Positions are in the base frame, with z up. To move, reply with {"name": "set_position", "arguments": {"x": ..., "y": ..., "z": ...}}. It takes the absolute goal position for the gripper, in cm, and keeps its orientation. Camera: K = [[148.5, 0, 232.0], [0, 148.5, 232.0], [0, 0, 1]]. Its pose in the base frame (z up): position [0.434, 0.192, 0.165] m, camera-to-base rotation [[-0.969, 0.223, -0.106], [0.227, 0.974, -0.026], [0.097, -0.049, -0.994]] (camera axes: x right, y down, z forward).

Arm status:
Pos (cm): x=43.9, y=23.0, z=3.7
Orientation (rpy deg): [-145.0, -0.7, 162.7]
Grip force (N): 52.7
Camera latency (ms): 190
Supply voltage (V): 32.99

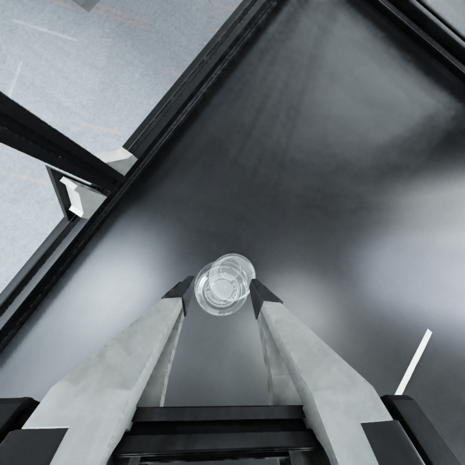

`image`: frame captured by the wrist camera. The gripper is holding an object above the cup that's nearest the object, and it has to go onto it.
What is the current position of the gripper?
x=43.9, y=23.0, z=3.7
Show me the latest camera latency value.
190 ms
